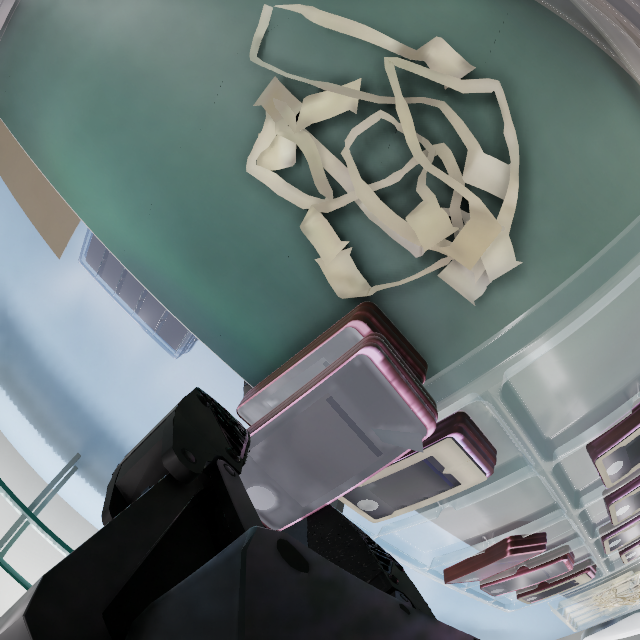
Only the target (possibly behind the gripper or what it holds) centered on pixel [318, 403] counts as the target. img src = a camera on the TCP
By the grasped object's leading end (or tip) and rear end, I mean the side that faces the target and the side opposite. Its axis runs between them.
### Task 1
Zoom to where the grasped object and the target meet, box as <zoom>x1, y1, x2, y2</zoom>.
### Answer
<zoom>140, 220, 520, 600</zoom>
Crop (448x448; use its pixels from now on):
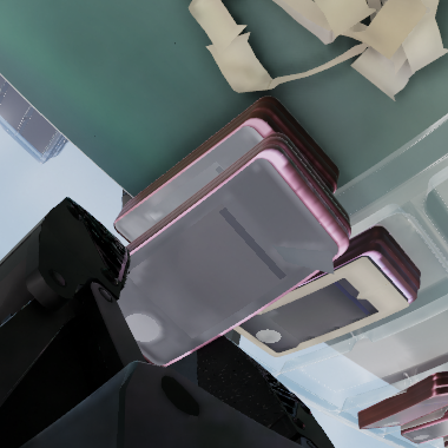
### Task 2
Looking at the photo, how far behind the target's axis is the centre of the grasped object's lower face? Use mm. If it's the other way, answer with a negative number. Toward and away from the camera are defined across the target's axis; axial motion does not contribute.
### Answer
0.9
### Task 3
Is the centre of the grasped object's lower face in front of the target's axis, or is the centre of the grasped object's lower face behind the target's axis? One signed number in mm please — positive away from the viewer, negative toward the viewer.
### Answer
0.9
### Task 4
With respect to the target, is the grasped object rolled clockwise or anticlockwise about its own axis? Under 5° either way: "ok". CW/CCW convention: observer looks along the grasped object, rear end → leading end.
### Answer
ok
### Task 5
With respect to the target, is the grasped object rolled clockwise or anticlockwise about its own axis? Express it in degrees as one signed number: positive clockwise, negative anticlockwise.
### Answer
1
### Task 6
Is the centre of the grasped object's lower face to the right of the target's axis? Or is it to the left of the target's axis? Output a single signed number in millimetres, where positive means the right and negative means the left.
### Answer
7.1
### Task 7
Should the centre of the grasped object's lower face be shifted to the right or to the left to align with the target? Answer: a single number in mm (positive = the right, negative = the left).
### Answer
-7.1
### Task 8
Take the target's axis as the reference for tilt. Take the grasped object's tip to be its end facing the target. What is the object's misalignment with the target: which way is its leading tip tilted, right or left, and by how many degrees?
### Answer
Left, 5 degrees
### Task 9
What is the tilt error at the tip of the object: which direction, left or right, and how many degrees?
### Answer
Left, 5°
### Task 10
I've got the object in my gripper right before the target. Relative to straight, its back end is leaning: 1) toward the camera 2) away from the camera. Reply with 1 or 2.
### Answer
1
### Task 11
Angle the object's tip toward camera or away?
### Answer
toward
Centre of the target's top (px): x=210, y=216
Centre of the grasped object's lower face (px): x=215, y=254
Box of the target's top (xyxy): [107, 113, 337, 284]
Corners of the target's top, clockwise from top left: x=107, y=221, x=258, y=113, x=337, y=204, x=178, y=284
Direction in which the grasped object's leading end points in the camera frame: [0.05, -0.11, 0.99]
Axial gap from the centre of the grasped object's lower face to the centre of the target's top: 20.8 mm
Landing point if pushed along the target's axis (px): x=224, y=222
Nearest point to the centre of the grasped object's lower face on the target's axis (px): x=199, y=247
